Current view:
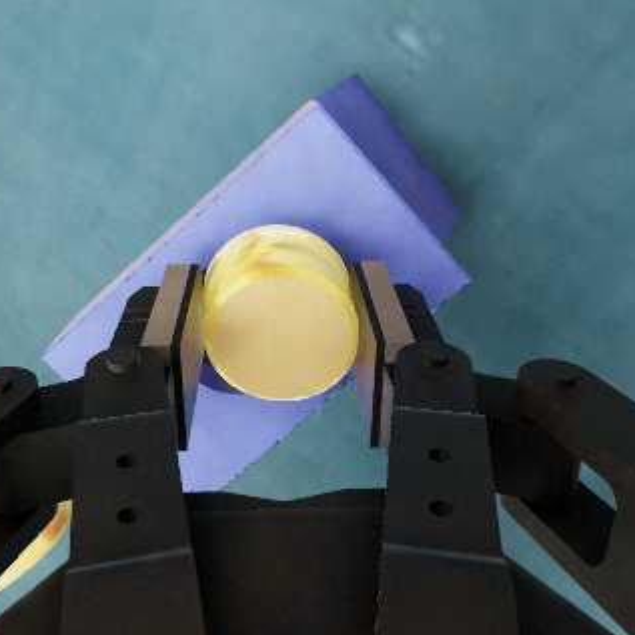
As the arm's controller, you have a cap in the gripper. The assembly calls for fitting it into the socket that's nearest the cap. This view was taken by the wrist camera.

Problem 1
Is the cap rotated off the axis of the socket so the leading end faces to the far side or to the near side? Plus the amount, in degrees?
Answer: near side, 9°

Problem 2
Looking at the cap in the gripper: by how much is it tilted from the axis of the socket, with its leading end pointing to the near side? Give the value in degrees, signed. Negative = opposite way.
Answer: 9

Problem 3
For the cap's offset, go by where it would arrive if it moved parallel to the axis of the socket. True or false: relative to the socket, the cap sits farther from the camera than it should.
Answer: False
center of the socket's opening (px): (239, 329)
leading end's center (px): (277, 291)
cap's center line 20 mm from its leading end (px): (279, 333)
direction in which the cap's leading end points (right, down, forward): [-0.04, -0.40, 0.92]
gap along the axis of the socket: 9.1 mm
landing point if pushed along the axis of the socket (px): (276, 281)
